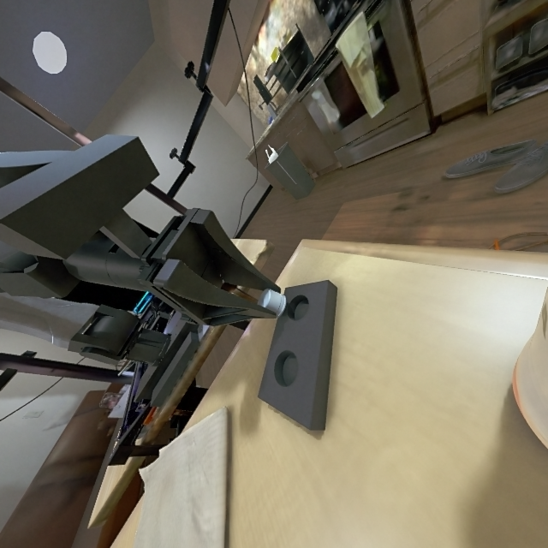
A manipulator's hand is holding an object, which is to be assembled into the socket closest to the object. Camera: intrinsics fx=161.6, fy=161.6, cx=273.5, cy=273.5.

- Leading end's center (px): (278,306)
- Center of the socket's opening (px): (297,307)
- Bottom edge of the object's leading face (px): (273,318)
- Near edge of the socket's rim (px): (306,312)
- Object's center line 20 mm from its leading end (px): (265,300)
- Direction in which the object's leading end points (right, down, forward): [0.82, 0.42, 0.37]
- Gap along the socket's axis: 10.8 mm
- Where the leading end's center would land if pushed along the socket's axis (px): (284,309)
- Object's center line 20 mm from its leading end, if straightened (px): (267,300)

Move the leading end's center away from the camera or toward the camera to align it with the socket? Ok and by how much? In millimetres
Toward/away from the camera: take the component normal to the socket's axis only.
Toward, 19.3 mm

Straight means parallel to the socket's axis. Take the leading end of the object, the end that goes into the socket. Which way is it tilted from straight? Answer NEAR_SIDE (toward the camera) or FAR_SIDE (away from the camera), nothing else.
NEAR_SIDE

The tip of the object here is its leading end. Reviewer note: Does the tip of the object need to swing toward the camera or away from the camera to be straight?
The tip needs to swing 9° away from the camera.

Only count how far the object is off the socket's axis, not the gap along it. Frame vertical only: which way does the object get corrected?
Toward the top

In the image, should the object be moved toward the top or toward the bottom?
Top

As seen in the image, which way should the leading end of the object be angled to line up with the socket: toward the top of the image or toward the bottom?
bottom

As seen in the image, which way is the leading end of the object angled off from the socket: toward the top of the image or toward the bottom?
top
